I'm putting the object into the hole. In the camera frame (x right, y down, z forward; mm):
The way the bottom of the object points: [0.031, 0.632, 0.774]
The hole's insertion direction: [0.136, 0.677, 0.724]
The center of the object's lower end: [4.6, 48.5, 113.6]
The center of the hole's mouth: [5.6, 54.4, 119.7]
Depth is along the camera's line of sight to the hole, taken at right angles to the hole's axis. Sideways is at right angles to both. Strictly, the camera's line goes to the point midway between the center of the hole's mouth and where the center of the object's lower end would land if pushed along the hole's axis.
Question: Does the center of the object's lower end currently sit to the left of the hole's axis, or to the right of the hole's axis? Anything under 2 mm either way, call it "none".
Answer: none
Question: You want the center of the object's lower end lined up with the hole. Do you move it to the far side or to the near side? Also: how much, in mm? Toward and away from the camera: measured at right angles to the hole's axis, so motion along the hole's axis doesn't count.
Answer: Near side, 0.1 mm
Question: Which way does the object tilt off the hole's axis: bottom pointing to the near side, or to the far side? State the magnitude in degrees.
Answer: Far side, 5.3°
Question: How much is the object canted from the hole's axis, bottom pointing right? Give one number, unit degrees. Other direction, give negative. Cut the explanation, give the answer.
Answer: -4.8
